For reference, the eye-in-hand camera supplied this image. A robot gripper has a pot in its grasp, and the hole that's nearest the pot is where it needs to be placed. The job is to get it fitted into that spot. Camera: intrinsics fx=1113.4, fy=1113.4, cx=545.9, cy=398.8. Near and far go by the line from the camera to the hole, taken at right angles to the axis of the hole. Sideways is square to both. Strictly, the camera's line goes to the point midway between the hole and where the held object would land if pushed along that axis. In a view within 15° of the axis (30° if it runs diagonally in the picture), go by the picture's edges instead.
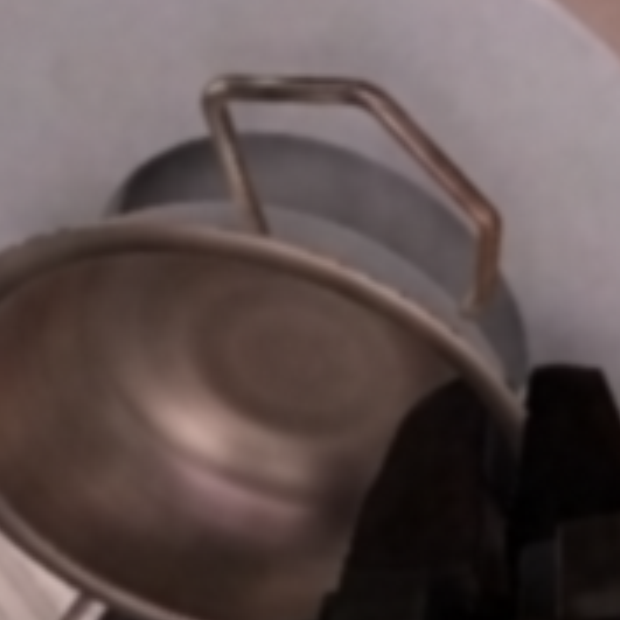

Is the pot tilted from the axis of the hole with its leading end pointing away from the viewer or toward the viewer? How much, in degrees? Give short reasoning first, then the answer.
Leading end at (297, 357)
20 mm back along its center line: (262, 442)
If it were straight, that would be at (255, 435)
The difference has a component of 3.5 px away from the viewer
At about 4.37 px/mm, that's 3.5 / 4.37 = 0.8 mm
Its rear end leans asin(0.8 / 20) = 2° that way, so its leading end points toward the viewer
Answer: Toward, 2°

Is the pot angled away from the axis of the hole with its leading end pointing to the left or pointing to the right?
Left

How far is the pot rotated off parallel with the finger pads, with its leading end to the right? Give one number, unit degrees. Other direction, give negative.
7

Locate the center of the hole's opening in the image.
(308, 339)

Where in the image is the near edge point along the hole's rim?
(398, 171)

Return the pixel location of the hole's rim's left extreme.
(95, 227)

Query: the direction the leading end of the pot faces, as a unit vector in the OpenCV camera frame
[0.11, -0.69, 0.72]

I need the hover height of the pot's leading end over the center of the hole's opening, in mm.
6.0 mm

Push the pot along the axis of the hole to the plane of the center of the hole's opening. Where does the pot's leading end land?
(309, 336)

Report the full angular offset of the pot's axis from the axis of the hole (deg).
5°
